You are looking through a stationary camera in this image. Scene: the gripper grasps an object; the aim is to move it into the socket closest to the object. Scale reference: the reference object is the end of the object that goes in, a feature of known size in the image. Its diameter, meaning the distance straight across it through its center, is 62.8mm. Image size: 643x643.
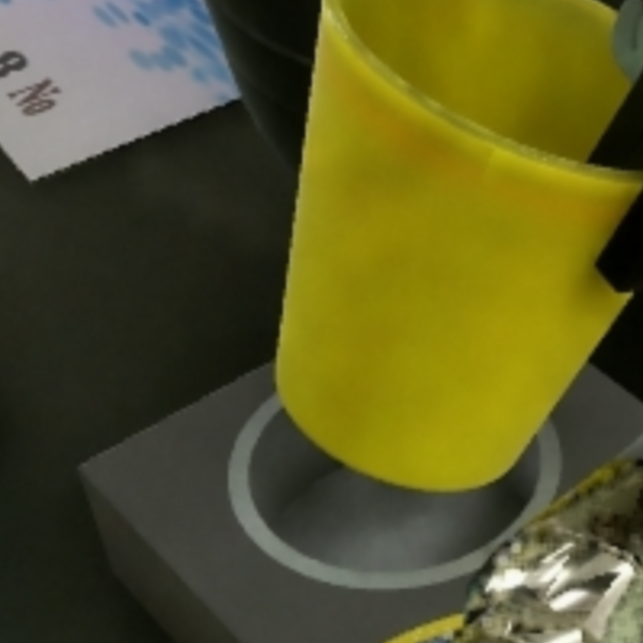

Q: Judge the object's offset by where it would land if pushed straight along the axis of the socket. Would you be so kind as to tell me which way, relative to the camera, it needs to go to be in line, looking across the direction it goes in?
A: Toward the camera
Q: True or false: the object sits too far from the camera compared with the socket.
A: True
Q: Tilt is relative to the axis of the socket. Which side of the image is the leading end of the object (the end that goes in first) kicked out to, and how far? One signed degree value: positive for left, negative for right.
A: 22°
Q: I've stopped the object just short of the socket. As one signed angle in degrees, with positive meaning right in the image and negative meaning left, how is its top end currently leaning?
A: 22°
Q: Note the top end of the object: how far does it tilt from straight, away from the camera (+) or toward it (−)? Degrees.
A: 5°
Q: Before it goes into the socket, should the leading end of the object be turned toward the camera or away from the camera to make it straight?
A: away
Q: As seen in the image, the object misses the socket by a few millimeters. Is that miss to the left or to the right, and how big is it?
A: To the right, 2 mm
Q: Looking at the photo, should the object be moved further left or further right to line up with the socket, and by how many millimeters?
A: Further left, 2 mm
